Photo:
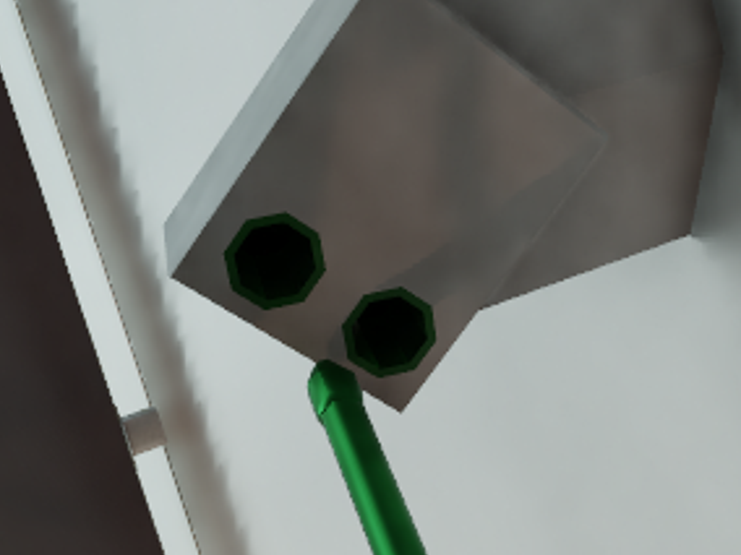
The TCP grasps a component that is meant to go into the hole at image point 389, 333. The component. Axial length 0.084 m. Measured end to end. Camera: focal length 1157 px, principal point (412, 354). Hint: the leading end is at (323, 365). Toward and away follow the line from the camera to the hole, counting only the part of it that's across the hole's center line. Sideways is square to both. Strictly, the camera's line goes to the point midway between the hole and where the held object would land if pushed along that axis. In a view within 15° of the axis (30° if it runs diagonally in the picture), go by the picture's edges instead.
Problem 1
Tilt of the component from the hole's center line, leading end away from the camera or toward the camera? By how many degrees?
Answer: toward, 22°
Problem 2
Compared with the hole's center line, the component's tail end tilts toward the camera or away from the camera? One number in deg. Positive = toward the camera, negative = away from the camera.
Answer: -22
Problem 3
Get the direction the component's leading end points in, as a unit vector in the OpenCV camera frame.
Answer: [-0.32, -0.66, 0.68]
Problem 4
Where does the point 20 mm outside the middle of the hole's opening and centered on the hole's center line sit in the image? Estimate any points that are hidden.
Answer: (425, 397)
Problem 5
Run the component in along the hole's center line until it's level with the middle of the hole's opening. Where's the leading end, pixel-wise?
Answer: (321, 360)
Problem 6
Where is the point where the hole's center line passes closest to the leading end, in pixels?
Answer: (392, 338)
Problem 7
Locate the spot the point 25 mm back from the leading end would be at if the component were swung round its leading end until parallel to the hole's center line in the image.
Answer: (358, 457)
